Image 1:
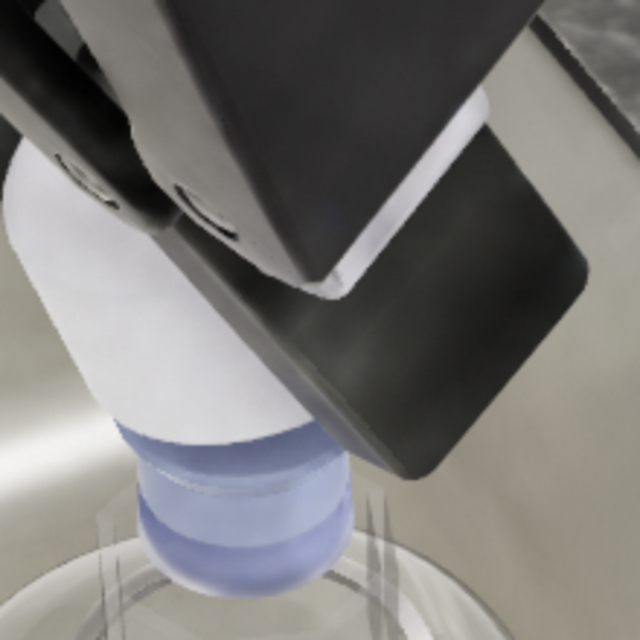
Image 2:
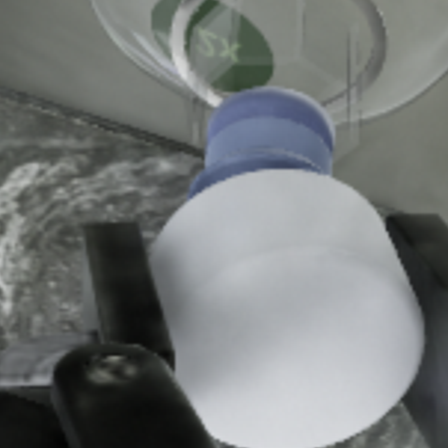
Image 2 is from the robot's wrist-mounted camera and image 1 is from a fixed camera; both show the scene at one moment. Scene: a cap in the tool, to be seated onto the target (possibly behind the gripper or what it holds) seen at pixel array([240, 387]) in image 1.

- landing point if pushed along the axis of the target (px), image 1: (272,355)

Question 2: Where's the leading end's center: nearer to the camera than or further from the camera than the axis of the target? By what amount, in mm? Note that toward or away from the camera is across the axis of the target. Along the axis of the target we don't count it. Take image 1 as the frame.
further, 3.6 mm
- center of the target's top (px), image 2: (264,212)
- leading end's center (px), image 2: (267,271)
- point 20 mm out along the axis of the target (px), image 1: (233,192)
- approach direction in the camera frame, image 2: [0.18, -0.70, 0.70]

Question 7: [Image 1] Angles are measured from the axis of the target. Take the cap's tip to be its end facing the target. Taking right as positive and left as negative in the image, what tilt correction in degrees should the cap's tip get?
-19.5°
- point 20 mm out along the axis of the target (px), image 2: (255,336)
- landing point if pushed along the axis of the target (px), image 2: (270,235)
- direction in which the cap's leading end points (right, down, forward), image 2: [-0.04, -0.50, 0.87]

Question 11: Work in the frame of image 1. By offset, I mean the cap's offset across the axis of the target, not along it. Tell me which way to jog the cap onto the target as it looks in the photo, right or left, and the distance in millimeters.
Left, 2.6 millimeters
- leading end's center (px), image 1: (271,296)
